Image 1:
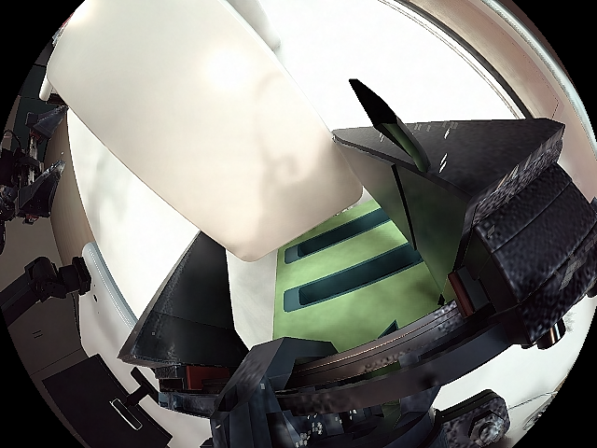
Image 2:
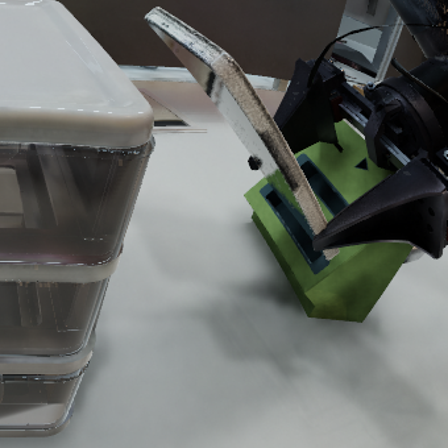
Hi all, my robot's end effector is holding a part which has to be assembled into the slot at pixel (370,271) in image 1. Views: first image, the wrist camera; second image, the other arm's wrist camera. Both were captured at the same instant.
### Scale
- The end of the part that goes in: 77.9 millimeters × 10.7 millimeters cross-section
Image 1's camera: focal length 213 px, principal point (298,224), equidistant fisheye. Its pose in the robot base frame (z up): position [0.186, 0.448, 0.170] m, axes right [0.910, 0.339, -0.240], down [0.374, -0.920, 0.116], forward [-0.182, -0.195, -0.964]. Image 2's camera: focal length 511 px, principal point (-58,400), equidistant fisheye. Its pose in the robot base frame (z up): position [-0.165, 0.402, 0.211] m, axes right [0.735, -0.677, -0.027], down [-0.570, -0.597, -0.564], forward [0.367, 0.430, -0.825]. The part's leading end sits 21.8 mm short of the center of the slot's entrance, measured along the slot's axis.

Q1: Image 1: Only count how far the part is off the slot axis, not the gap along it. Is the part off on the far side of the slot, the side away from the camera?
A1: Yes
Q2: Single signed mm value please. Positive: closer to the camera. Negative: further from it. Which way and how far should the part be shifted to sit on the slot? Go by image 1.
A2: 30.0
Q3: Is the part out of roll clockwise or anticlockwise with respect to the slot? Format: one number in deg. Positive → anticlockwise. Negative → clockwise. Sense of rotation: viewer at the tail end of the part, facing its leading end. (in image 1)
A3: 2
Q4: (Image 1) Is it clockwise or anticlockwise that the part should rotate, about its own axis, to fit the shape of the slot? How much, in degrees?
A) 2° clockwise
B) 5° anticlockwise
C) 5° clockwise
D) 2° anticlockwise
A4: A
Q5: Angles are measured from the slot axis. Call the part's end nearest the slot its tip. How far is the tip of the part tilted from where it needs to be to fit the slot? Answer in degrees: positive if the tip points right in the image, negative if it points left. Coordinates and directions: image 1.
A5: +8°
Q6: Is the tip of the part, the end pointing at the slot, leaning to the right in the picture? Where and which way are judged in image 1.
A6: Yes
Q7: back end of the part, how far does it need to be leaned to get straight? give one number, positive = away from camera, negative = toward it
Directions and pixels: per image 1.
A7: +5°
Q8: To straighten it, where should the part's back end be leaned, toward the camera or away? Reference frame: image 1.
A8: It should be leaned away from the camera.
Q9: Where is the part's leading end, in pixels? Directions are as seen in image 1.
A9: (302,229)
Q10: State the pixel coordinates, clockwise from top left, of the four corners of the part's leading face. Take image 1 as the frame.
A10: (253,251), (356,189), (363,200), (253,264)
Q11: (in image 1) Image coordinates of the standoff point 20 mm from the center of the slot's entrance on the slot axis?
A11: (358,244)
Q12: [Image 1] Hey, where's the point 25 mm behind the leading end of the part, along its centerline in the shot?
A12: (273,199)
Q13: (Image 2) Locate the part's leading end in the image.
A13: (305,219)
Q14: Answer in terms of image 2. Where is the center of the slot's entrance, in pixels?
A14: (328,193)
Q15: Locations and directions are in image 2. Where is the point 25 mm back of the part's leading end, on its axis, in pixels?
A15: (293,197)
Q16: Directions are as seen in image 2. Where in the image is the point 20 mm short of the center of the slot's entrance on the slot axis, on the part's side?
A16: (316,177)
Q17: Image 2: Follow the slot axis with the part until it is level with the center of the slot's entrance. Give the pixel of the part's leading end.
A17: (318,236)
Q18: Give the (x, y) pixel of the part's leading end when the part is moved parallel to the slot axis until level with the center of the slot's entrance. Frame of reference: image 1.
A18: (319,254)
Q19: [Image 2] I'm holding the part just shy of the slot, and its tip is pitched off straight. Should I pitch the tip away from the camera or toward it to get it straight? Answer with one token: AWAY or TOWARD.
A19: TOWARD
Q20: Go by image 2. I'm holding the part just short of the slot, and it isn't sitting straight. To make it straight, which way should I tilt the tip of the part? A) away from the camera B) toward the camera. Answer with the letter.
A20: B
